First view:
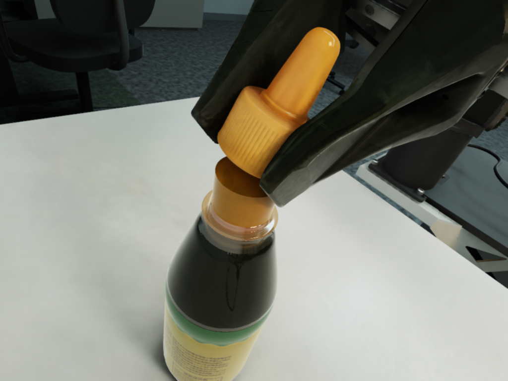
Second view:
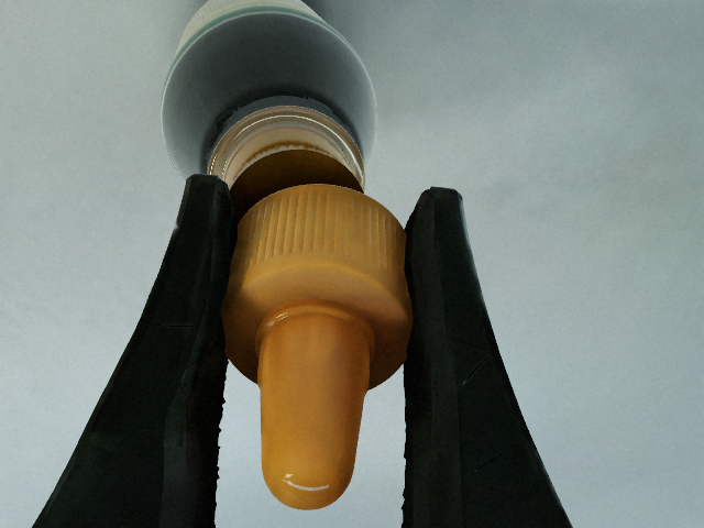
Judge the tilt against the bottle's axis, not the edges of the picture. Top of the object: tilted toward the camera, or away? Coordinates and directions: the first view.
Away
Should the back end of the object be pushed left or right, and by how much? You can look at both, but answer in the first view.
Left, 16°
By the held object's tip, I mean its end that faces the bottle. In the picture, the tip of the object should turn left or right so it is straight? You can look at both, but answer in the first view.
right
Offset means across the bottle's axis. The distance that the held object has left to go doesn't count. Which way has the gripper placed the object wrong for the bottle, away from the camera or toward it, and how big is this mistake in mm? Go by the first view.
Away from the camera, 6.5 mm.
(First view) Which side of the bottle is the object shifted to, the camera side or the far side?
The far side, 6.5 mm.
